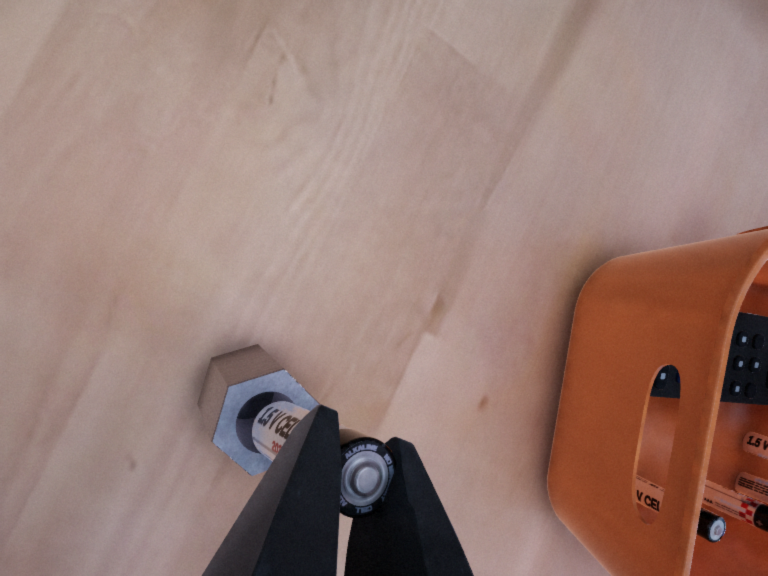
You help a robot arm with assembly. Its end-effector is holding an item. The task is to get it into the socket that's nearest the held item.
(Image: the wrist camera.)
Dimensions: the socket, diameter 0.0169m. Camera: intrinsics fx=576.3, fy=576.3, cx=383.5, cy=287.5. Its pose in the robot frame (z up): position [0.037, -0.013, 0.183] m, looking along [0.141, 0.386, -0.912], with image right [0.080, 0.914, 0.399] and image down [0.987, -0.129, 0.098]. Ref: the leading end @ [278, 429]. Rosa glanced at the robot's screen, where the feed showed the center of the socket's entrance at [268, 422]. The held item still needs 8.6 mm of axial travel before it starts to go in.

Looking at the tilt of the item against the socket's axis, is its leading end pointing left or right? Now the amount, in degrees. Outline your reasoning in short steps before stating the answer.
Leading end at [278, 429]
50 mm back along its center line: [367, 479]
If it were straight, that would be at [346, 521]
The difference has a component of 23.0 px right
At about 5.47 px/mm, that's 23.0 / 5.47 = 4.2 mm
Its back end leans asin(4.2 / 50) = 5° that way, so its leading end points left
=> Left, 5°
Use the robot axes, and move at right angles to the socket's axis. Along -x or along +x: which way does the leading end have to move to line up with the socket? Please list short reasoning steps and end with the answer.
Move right ≈ -0.9 mm, along [0.09, 1.00, 0.00]
Move toward the bottom of the picture ≈ 1.0 mm, along [1.00, -0.09, 0.00]
x: -0.9 × 0.09 + 1.0 × 1.0 = 0.9 mm
=> +x
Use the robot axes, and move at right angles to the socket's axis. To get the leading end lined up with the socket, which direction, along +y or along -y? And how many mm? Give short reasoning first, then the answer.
Move right ≈ -0.9 mm, along [0.09, 1.00, 0.00]
Move toward the bottom of the picture ≈ 1.0 mm, along [1.00, -0.09, 0.00]
y: -0.9 × 1.0 + 1.0 × -0.09 = -1.0 mm
=> -y, 1.0 mm
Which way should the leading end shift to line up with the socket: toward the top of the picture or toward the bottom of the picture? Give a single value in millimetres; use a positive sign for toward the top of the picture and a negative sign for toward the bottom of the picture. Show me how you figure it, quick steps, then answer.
Leading end at [278, 429], socket at [268, 422]
Gap along the axis ≈ 8.6 mm
Pushed straight in, it lands at [271, 418]
Its miss has a component of 3.6 px toward the top of the picture
Scale that way ≈ 3.65 px/mm
Offset = 3.6 / 3.65 = 1.0 mm
=> -1.0
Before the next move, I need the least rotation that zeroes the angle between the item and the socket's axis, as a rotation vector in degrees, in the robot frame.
[5, 7, 0]
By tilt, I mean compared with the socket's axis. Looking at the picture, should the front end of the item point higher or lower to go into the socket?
higher
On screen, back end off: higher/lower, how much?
Higher, 8°
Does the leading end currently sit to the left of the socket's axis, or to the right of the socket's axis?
Right
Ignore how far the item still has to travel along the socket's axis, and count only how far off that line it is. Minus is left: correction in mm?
-0.9 mm
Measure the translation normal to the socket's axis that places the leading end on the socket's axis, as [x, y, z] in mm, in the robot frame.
[0.9, -1.0, 0.0]
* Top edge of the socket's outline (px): [267, 391]
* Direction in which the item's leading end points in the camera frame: [-0.47, 0.04, 0.88]
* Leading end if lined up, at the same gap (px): [275, 433]
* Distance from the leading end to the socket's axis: 1.3 mm
